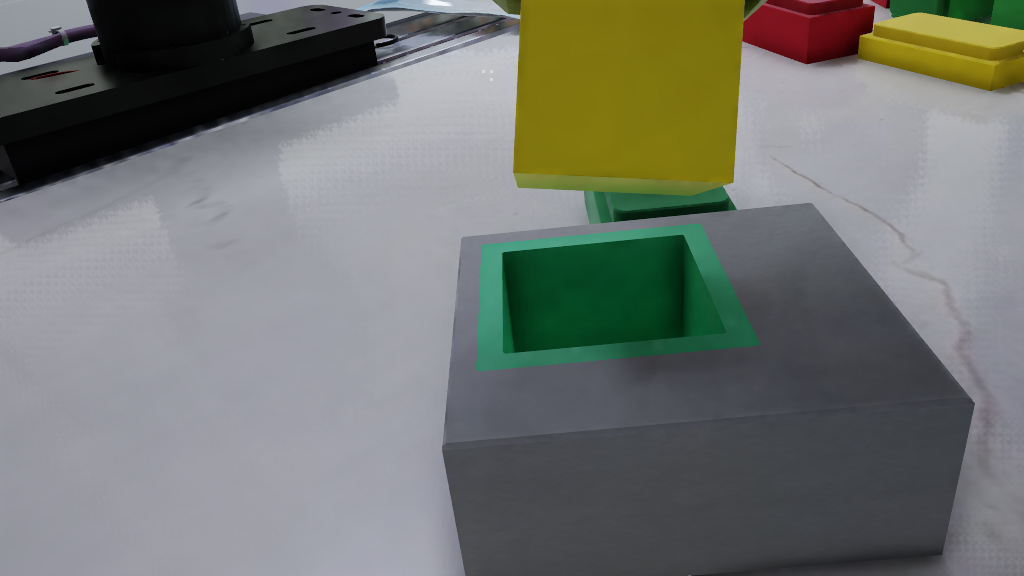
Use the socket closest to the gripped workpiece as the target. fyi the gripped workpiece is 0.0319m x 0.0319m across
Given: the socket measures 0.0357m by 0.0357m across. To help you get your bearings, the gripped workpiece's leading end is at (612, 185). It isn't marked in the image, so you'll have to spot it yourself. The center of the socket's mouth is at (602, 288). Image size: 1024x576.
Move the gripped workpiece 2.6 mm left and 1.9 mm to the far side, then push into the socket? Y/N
No. Swing the gripped workpiece's tail end 5.9 degrees left and 27.3 degrees to the near side, pivoting on its leading end. Then make that move, and slide it straight in.
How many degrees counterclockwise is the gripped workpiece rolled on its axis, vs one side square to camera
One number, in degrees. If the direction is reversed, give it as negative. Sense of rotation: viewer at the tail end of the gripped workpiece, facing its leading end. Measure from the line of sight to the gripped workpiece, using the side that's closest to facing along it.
5.1
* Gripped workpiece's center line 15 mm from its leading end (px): (617, 92)
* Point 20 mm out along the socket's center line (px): (596, 183)
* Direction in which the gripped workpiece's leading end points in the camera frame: [-0.05, 1.00, 0.05]
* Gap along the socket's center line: 20.3 mm
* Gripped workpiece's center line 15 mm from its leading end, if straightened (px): (608, 95)
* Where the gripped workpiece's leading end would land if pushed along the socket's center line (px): (617, 292)
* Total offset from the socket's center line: 3.2 mm
